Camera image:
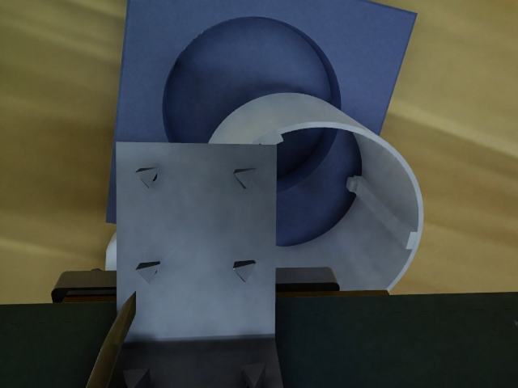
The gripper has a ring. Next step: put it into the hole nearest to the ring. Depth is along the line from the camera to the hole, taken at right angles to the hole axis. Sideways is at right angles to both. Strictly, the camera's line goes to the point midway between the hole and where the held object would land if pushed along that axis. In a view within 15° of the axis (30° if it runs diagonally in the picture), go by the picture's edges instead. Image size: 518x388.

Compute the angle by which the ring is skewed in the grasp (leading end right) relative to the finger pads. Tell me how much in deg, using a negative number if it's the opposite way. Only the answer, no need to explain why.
0.0
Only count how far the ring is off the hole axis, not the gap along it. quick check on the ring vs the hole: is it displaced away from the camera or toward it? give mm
away from the camera, 35 mm
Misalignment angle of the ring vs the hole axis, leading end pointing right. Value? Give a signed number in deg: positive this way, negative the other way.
1.2
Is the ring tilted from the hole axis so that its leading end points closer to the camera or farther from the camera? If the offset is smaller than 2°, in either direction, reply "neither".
neither
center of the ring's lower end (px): (284, 177)
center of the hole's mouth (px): (253, 113)
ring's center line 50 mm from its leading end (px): (305, 220)
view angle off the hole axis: 11.7°
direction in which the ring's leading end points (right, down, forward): [-0.10, -0.37, 0.92]
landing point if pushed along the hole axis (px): (283, 175)
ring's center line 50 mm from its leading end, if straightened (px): (307, 218)
